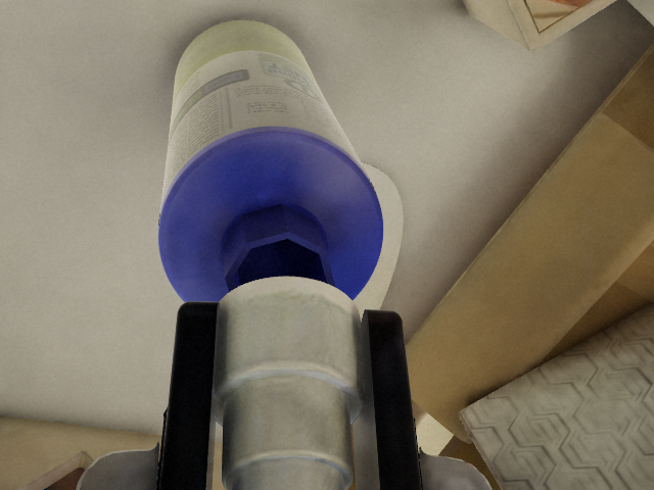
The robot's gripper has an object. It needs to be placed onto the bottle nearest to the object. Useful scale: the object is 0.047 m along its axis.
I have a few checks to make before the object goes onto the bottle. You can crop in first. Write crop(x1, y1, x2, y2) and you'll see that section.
crop(90, 120, 460, 490)
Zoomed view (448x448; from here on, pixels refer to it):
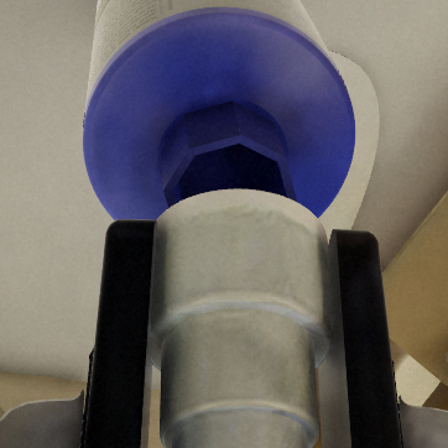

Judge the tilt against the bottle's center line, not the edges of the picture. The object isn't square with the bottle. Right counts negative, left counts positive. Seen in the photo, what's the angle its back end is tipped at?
8.7°

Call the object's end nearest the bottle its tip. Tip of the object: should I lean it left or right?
Left.

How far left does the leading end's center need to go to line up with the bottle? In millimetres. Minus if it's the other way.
-0.4

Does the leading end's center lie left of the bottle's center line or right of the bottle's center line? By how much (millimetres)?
Left, 0.4 mm

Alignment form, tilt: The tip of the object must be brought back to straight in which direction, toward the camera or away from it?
The tip must be brought back 20.1° away from the camera.

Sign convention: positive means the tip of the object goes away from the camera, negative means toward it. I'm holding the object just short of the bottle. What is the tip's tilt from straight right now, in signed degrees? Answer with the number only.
-20.1

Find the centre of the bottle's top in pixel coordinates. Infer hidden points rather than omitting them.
(230, 195)

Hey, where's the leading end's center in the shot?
(237, 244)

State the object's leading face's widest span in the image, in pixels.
179 px

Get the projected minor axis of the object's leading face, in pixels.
106 px

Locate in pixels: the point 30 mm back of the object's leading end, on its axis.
(237, 430)

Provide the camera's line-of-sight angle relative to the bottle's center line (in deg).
30.7 deg

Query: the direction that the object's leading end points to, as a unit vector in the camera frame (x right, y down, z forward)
[-0.03, -0.75, 0.66]

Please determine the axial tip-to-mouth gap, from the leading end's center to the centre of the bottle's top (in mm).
14.0 mm

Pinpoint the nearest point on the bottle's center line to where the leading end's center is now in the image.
(239, 242)

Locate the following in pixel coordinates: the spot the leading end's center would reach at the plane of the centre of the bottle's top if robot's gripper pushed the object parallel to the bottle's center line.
(228, 198)
